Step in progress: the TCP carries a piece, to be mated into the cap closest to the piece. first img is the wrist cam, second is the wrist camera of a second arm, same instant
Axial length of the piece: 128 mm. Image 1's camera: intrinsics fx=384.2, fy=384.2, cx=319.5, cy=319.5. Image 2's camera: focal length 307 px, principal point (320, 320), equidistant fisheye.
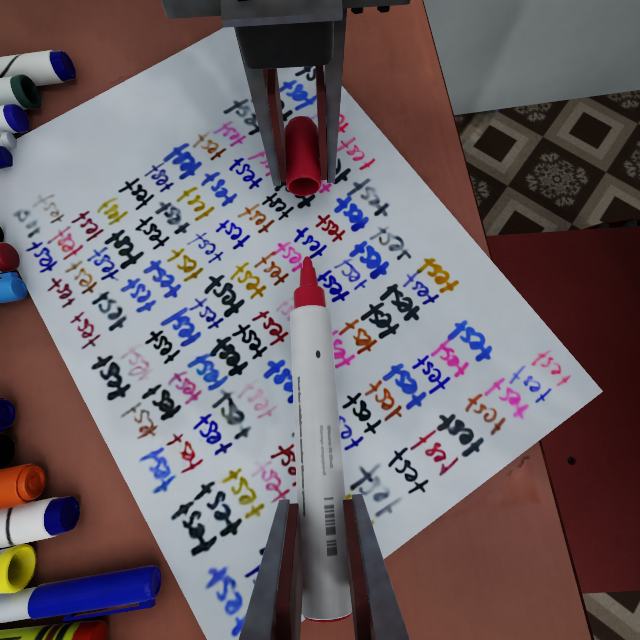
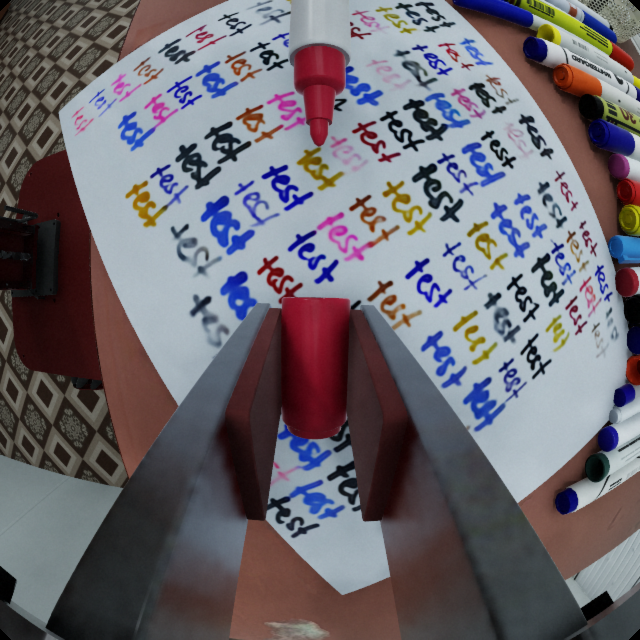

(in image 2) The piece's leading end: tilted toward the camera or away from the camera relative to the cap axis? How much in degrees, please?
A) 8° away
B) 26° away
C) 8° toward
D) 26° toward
A

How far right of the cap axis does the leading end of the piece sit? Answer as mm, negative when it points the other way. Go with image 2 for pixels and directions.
-0.1

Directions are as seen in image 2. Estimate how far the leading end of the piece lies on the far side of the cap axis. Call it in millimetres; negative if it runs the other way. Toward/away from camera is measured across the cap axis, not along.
-4.2

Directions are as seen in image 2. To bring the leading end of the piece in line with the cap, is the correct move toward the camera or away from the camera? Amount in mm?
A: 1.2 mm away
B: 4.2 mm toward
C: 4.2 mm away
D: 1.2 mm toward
C
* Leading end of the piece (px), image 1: (307, 256)
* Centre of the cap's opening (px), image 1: (303, 186)
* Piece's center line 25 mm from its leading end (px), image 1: (310, 309)
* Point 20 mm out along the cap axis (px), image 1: (305, 225)
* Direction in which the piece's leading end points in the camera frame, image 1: [-0.06, -0.93, 0.37]
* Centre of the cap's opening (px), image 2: (316, 297)
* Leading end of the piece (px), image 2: (319, 147)
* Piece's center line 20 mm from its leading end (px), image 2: (319, 79)
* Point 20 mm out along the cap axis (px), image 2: (317, 215)
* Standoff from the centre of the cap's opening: 36.6 mm
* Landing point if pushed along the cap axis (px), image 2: (315, 297)
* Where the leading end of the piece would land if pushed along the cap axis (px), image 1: (303, 181)

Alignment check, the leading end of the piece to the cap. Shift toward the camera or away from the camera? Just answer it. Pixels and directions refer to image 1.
Away
